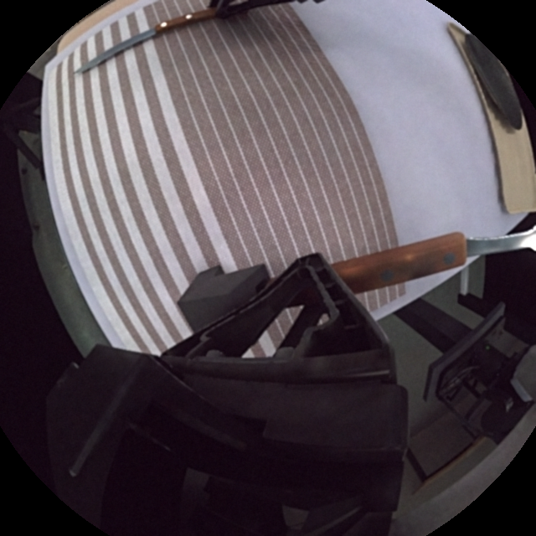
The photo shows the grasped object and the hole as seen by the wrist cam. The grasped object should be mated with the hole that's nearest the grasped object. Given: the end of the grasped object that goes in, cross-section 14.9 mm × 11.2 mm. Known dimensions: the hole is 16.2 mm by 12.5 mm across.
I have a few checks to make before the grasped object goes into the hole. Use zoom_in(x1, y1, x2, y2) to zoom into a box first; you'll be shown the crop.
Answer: zoom_in(240, 230, 380, 370)
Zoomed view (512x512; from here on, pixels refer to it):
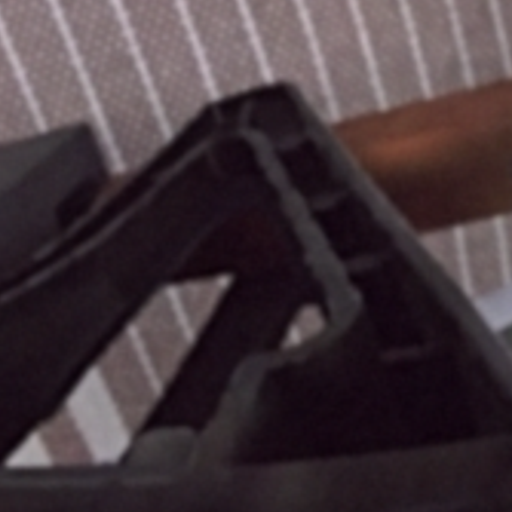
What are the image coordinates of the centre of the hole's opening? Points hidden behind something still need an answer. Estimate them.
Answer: (95,238)
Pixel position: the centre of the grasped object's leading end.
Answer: (116,234)
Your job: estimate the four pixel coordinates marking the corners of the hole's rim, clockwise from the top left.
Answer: (51,210), (93,170), (133,263), (97,309)
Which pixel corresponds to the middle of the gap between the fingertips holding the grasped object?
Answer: (291,160)
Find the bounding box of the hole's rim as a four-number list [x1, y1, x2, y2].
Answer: [51, 170, 133, 309]
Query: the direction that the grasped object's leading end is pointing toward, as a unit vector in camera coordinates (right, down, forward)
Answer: [-0.81, 0.22, 0.54]
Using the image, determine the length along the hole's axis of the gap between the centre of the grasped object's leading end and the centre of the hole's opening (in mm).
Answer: 3 mm
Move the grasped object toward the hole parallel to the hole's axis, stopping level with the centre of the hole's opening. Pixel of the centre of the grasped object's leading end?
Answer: (101,237)
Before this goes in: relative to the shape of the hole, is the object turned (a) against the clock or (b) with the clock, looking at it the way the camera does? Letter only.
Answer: a
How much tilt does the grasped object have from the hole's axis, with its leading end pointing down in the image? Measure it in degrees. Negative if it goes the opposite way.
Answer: +1
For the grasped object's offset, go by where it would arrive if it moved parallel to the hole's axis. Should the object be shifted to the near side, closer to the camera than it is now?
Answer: Yes
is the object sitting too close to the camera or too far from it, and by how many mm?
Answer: too far from the camera, 2 mm
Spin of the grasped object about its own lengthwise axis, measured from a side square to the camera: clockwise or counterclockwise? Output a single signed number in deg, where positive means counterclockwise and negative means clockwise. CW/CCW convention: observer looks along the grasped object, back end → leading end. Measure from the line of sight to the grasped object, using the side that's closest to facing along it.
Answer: +35
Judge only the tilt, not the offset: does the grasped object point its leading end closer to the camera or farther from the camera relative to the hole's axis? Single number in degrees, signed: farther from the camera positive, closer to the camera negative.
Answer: 0
